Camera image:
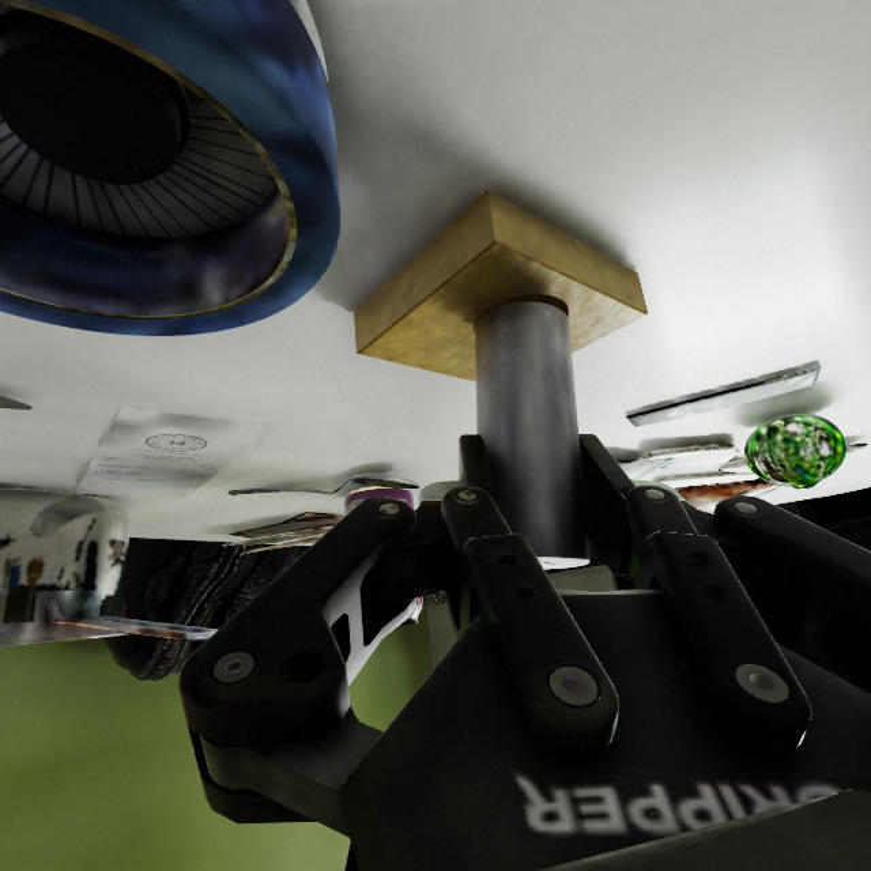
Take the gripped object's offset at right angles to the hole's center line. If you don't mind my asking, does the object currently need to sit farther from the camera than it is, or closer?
farther
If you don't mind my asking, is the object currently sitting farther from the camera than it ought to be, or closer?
closer
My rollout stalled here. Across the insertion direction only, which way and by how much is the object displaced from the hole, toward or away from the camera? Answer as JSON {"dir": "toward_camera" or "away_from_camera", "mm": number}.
{"dir": "toward_camera", "mm": 5.3}
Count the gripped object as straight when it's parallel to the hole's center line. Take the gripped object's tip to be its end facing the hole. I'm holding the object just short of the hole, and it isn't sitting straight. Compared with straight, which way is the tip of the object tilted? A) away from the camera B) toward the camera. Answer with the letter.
A
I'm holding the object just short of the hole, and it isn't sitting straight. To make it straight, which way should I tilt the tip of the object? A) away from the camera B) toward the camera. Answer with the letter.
B
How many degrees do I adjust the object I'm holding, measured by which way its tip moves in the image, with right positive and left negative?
-5.8°
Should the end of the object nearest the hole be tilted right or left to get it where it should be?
left
